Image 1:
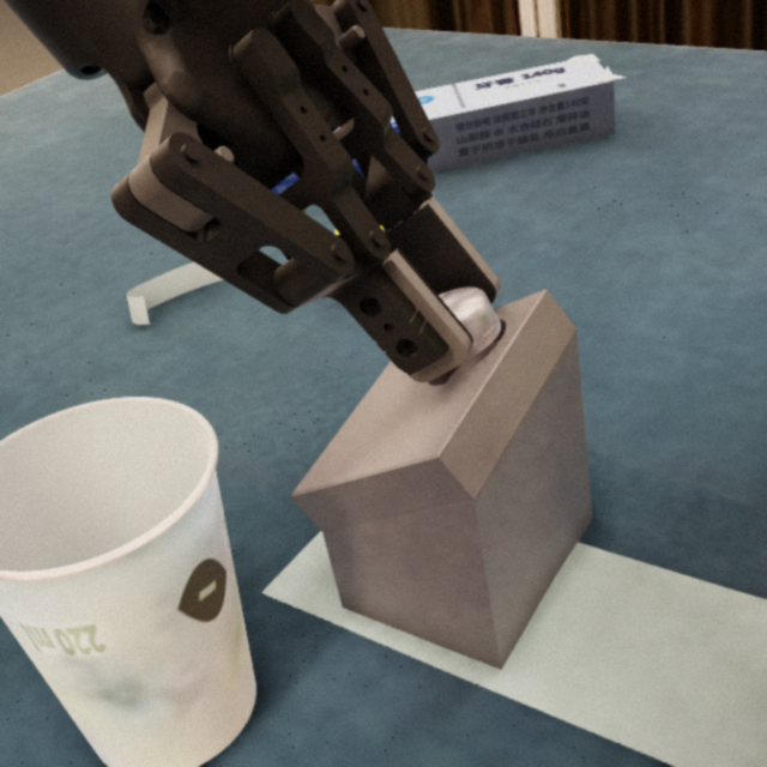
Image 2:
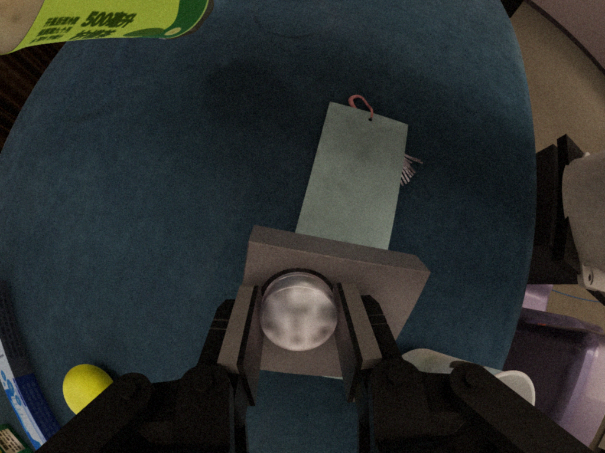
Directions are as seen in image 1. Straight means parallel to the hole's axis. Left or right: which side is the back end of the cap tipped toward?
Right

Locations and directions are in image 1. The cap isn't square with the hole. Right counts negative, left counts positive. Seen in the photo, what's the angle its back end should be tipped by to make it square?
12.2°

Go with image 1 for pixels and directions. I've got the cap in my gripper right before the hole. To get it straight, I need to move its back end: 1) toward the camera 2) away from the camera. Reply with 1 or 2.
2
